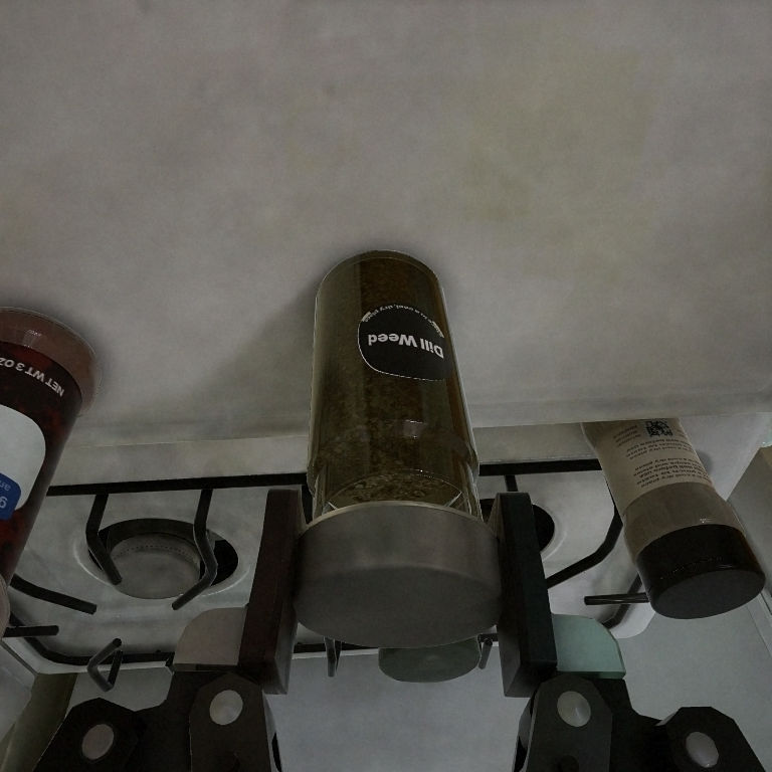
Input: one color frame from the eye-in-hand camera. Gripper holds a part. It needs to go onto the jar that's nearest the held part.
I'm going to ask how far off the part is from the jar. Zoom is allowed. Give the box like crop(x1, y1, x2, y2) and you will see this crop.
crop(190, 390, 520, 720)
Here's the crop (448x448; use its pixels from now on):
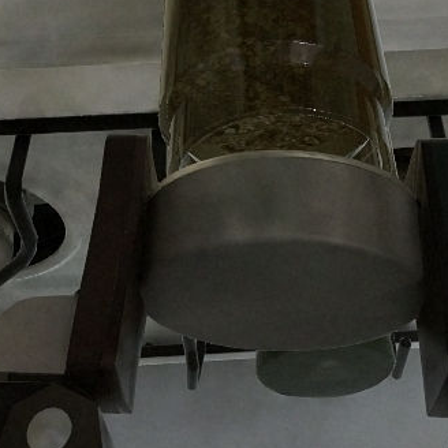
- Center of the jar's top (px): (280, 178)
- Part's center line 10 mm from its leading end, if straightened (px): (286, 278)
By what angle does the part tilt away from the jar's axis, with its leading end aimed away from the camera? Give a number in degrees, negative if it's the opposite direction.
-5
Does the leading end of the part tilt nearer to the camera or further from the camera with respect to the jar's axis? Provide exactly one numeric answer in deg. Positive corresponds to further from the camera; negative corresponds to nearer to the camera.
-5
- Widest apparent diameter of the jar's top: 223 px
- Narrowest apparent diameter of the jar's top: 126 px
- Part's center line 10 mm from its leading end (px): (281, 281)
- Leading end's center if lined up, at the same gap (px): (284, 233)
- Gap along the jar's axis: 10.7 mm
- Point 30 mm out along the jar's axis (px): (293, 350)
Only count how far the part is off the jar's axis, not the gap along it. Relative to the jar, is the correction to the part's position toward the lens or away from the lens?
Away from the lens
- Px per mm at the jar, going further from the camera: 3.2
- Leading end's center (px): (281, 220)
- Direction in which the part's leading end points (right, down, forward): [0.01, -0.75, 0.66]
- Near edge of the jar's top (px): (275, 108)
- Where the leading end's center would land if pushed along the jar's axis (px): (277, 164)
